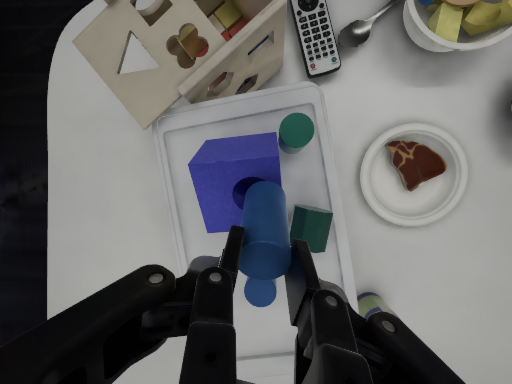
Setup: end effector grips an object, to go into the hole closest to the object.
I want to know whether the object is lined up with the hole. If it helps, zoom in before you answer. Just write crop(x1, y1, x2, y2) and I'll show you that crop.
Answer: crop(170, 160, 310, 300)
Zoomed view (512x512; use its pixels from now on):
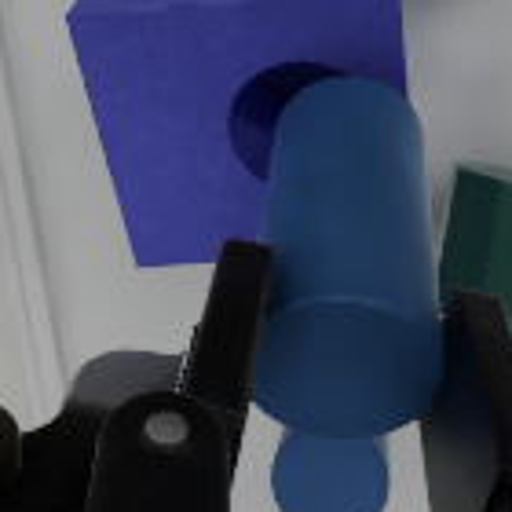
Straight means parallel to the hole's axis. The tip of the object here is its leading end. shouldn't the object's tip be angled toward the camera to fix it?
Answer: no
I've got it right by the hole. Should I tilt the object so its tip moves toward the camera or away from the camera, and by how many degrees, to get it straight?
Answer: Tip away from the camera, 3°
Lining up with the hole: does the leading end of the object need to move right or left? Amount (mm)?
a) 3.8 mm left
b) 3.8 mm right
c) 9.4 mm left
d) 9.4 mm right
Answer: c
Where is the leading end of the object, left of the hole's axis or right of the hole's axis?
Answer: right
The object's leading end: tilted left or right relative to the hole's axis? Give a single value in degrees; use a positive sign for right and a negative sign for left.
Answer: 0
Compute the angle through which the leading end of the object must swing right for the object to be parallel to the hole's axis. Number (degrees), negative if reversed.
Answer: 0
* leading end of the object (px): (349, 139)
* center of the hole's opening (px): (302, 129)
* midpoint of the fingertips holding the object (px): (347, 316)
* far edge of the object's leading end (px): (344, 197)
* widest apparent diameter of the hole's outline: 151 px
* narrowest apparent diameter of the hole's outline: 130 px
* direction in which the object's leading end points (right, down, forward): [0.05, -0.54, 0.84]
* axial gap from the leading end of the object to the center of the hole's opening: 3.8 mm
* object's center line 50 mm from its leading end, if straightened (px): (346, 309)
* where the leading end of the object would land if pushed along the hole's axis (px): (349, 129)
